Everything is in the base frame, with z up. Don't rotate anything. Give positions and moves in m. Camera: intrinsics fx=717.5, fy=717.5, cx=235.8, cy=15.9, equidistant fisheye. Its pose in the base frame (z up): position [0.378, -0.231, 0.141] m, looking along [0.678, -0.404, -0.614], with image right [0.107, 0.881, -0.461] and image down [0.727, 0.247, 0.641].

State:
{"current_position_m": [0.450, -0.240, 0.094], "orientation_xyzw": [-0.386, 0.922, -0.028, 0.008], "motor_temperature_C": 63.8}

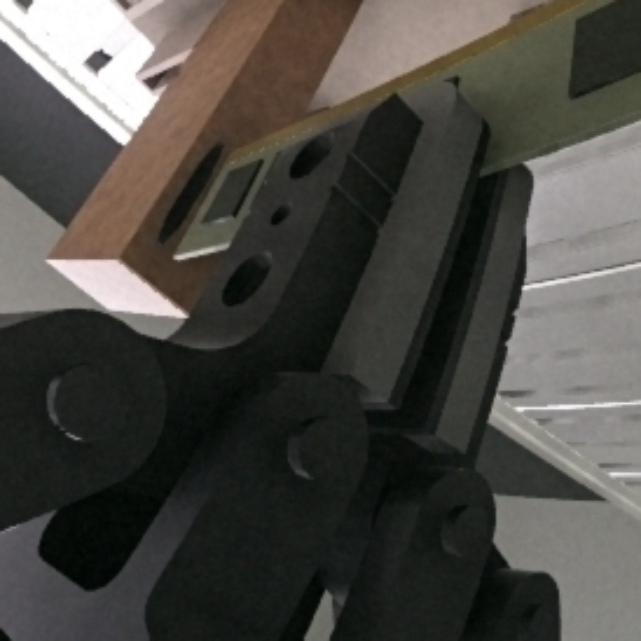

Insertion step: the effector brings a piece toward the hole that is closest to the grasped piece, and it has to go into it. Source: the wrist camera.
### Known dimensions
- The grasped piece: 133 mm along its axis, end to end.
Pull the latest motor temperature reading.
63.8 C

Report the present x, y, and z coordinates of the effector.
[0.450, -0.240, 0.094]

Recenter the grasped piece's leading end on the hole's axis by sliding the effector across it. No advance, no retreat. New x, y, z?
[0.450, -0.240, 0.090]
